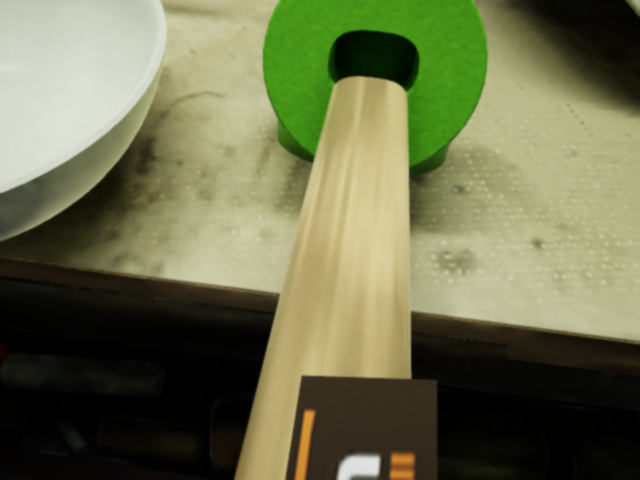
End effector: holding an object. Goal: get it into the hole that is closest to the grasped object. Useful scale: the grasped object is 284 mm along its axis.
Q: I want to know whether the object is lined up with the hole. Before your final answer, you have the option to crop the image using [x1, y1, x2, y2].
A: [190, 0, 470, 280]
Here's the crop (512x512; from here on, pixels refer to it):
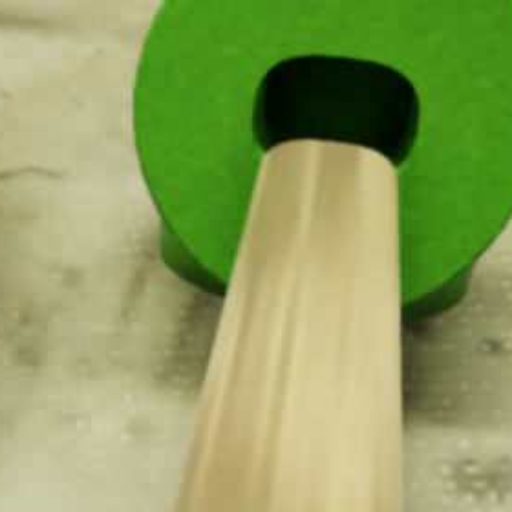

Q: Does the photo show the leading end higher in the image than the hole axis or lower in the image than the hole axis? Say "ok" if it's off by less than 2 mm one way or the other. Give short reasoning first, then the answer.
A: Leading end at [326, 189], hole at [334, 122]
Gap along the axis ≈ 4.5 mm
Pushed straight in, it lands at [327, 183]
Its miss has a component of 61.0 px toward the bottom of the picture
Scale that way ≈ 6.38 px/mm
Offset = 61.0 / 6.38 = 9.6 mm
Answer: lower

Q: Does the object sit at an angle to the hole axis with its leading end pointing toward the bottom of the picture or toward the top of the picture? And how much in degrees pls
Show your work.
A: Leading end at [326, 189]
50 mm back along its center line: [307, 341]
If it were straight, that would be at [313, 282]
The difference has a component of 60.1 px toward the bottom of the picture
At about 7.96 px/mm, that's 60.1 / 7.96 = 7.6 mm
Its tail end leans asin(7.6 / 50) = 9° that way, so its leading end points toward the top of the picture
Answer: up, 9 degrees

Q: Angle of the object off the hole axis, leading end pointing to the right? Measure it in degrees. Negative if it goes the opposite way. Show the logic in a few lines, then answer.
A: Leading end at [326, 189]
50 mm back along its center line: [307, 341]
If it were straight, that would be at [313, 282]
The difference has a component of 4.6 px to the left
At about 8.35 px/mm, that's 4.6 / 8.35 = 0.6 mm
Its tail end leans asin(0.6 / 50) = 1° that way, so its leading end points to the right
Answer: +1
